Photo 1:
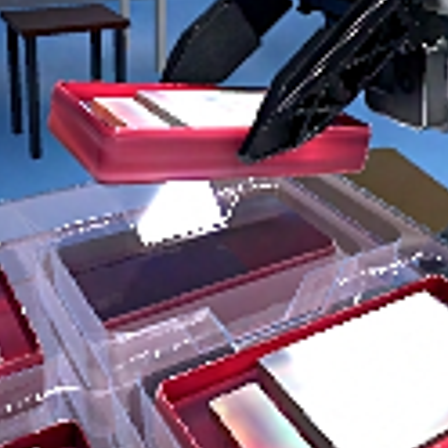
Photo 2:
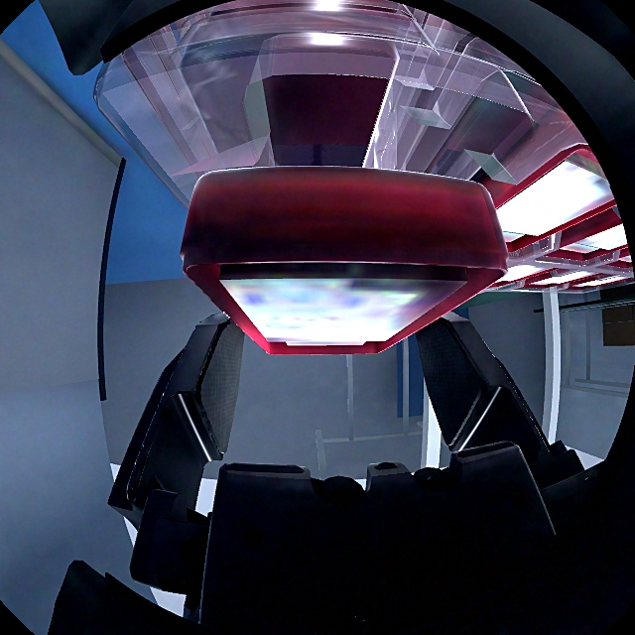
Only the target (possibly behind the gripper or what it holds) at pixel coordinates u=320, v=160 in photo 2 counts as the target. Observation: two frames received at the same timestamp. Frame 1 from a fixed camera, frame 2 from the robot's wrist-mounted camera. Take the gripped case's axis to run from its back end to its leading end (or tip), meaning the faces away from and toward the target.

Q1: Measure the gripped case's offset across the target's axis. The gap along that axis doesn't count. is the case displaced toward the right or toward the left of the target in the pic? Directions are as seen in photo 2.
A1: toward the right
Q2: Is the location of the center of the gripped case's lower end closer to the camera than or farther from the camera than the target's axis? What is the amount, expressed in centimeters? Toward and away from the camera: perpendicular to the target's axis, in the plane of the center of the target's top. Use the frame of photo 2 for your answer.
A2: 0.0 cm
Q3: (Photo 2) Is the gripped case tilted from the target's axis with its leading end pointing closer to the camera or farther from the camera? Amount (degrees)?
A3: farther, 10 degrees
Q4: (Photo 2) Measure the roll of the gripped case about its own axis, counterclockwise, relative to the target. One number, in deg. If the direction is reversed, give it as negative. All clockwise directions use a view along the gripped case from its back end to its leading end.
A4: 0
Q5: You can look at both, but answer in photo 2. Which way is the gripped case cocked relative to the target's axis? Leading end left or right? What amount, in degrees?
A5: 0 degrees
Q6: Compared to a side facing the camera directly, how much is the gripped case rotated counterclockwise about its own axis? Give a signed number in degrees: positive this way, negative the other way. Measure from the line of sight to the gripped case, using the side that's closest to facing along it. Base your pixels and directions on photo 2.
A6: -5
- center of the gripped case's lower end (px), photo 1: [211, 152]
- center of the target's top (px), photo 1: [207, 259]
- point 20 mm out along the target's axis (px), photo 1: [208, 215]
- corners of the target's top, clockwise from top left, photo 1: [57, 275], [293, 209], [342, 245], [89, 328]
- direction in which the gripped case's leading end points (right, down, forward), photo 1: [-0.17, 0.97, 0.15]
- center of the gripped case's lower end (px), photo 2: [330, 279]
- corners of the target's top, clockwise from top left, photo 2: [253, 46], [403, 50], [348, 216], [284, 217]
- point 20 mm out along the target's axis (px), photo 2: [322, 204]
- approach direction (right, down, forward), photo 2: [-0.03, -1.00, 0.07]
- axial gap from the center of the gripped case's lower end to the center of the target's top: 4.9 cm
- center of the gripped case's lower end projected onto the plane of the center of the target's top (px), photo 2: [325, 161]
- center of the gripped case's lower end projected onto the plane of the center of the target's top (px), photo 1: [209, 262]
